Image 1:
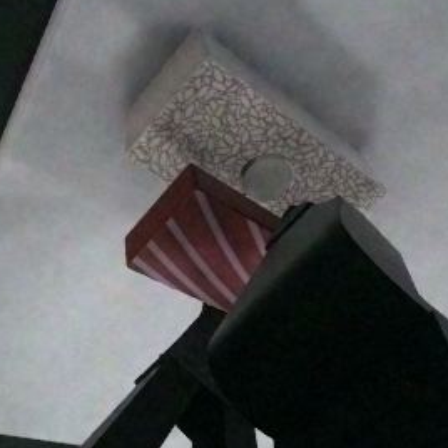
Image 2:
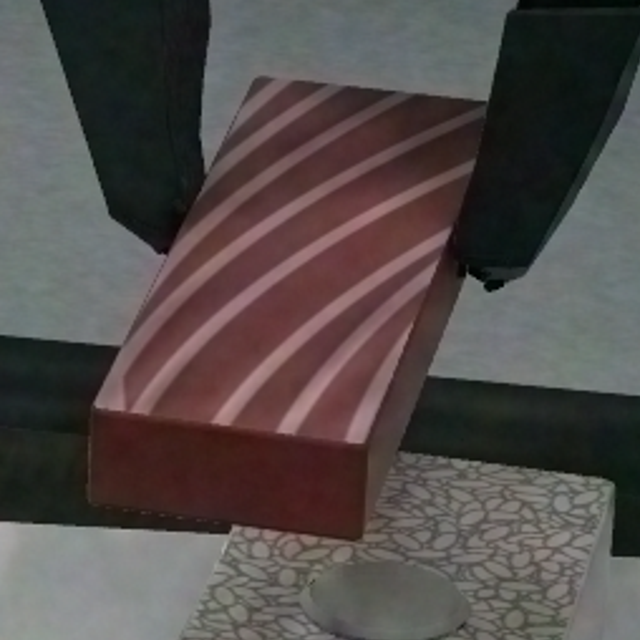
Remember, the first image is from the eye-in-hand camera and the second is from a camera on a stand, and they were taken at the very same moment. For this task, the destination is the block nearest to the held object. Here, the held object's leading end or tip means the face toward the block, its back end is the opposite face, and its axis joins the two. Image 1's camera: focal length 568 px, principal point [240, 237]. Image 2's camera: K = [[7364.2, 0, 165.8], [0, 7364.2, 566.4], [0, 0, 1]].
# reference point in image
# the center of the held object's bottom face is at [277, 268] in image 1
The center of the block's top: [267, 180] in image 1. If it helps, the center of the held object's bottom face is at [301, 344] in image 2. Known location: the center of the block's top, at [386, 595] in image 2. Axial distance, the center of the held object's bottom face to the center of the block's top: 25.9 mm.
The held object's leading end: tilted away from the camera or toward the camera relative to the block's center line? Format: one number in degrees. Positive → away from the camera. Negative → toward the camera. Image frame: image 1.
-2

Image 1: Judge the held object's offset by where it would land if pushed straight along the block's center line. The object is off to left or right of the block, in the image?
Left

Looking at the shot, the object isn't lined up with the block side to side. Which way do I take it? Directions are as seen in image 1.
Right

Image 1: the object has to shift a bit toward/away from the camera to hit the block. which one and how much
toward, 8 mm

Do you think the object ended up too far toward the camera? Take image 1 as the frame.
No

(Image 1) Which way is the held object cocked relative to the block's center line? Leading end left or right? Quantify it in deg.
0°
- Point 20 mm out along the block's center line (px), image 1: [286, 224]
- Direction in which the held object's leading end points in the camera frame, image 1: [-0.21, -0.64, 0.74]
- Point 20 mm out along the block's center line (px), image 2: [400, 400]
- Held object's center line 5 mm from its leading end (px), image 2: [304, 295]
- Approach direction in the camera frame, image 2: [-0.05, 0.90, 0.43]
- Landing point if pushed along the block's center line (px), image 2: [285, 598]
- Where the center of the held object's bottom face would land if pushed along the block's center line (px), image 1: [255, 208]

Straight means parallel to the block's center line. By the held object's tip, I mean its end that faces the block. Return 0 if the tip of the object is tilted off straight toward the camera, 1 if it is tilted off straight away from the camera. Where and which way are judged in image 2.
1

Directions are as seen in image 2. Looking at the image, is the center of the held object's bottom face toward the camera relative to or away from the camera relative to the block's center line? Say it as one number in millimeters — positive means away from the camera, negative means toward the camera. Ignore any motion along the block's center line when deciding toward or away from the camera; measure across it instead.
-2

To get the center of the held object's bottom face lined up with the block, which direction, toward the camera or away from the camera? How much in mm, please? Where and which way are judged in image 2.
2 mm away
